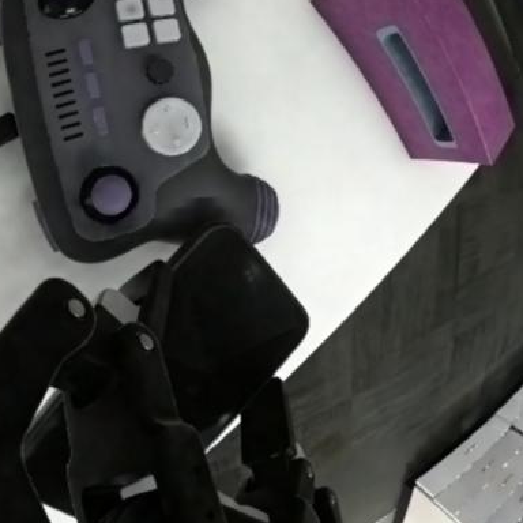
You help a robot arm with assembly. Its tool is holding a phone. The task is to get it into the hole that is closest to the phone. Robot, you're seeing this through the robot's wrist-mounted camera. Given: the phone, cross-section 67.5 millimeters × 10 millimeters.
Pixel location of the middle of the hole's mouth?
(420, 90)

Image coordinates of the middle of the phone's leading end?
(271, 270)

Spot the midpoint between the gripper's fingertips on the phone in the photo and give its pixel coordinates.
(211, 331)

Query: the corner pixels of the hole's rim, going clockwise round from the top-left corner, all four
(379, 37), (398, 32), (454, 141), (435, 141)

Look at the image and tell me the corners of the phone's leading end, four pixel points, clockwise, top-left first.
(222, 218), (233, 219), (312, 317), (299, 311)

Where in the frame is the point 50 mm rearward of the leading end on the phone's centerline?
(188, 364)

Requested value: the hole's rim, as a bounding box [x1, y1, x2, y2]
[379, 32, 454, 141]

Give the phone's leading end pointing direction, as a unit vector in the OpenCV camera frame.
[0.66, -0.75, 0.09]

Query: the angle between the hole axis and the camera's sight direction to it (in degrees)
43 deg

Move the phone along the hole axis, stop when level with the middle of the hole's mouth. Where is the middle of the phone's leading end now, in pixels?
(433, 90)

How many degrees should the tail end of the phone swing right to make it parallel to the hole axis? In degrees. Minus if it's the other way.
-1

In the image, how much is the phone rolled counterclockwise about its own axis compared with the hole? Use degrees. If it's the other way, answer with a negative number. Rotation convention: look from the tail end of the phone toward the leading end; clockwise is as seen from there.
0

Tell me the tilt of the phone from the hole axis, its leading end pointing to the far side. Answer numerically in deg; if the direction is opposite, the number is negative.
6

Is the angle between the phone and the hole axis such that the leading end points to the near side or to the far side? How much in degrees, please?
far side, 6 deg

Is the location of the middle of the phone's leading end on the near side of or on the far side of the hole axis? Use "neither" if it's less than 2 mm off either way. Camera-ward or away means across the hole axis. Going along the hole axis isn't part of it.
near side

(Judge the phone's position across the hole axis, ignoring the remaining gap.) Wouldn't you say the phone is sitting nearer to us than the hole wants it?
Yes
